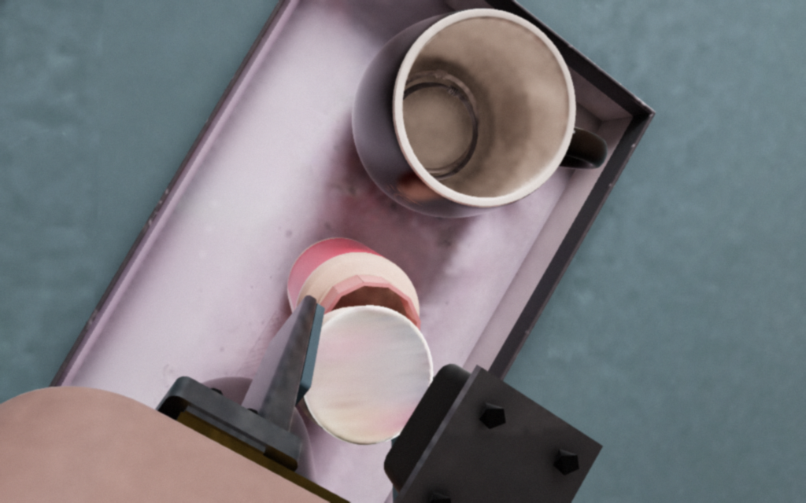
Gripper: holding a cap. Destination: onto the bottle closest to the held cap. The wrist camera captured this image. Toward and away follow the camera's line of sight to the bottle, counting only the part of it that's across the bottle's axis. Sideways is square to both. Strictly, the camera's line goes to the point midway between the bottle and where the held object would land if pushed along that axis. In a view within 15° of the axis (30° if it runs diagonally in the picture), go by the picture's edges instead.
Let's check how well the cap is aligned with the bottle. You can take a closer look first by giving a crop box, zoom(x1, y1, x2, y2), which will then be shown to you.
zoom(220, 243, 480, 503)
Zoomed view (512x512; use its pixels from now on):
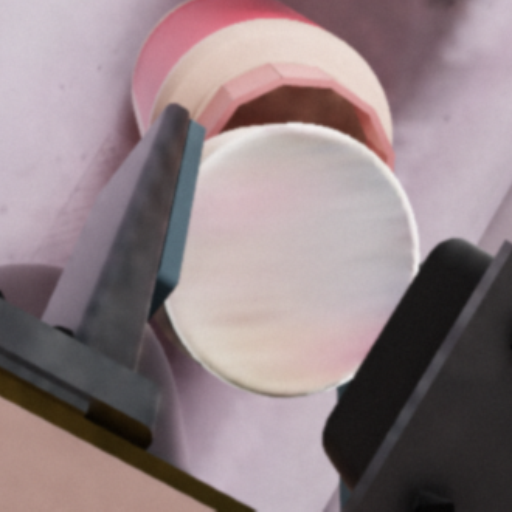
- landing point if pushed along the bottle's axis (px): (252, 232)
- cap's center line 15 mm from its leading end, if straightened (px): (276, 280)
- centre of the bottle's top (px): (297, 175)
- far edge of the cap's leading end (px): (327, 350)
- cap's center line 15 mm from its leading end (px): (289, 257)
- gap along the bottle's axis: 10 mm
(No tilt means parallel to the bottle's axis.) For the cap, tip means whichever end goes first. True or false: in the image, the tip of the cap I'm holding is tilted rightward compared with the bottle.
False
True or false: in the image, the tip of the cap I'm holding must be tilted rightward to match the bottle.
True
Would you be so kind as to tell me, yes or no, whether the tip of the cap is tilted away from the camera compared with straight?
Yes
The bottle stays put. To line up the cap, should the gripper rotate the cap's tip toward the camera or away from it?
Rotate the tip 7° toward the camera.
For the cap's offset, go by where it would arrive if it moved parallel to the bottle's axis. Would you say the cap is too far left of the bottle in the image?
Yes
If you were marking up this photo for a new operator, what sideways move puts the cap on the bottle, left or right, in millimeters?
Right, 12 mm
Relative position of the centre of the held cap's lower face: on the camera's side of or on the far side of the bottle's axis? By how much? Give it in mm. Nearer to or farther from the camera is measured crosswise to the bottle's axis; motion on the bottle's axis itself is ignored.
far side, 4 mm
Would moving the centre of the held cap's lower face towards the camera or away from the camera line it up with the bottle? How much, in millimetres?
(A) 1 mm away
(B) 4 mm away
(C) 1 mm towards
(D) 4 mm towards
D
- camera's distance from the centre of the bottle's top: 20.9 cm
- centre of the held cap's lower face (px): (261, 250)
